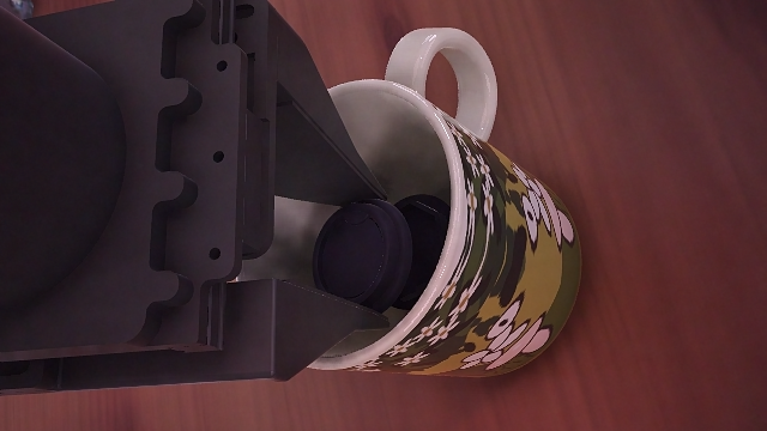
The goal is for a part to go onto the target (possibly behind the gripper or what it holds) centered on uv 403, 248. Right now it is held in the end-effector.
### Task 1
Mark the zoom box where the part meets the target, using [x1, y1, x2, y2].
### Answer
[260, 130, 520, 390]
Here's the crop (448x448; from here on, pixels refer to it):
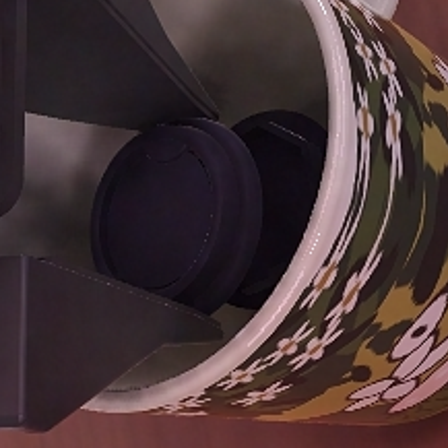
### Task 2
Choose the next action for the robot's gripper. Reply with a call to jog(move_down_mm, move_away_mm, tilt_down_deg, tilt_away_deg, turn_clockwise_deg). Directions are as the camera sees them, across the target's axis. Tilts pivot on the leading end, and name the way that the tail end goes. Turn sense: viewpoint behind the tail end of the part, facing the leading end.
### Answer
jog(-6.4, -4.2, -2, -3, 0)
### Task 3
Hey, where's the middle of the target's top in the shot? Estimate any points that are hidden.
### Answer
[247, 204]
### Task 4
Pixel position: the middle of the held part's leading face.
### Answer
[182, 222]
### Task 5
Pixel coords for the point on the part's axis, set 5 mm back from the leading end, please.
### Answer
[162, 217]
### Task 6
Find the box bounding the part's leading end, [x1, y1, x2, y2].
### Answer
[108, 119, 263, 328]
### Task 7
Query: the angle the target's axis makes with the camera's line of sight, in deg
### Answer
39°
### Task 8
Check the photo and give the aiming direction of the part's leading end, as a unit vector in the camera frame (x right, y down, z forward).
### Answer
[0.67, 0.21, 0.72]
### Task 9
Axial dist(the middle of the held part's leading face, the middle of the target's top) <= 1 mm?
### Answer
no
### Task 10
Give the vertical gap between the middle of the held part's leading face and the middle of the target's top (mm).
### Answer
10.0 mm
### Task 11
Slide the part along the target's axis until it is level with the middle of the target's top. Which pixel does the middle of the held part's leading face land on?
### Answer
[218, 233]
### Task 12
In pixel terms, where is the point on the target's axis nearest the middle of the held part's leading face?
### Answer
[211, 191]
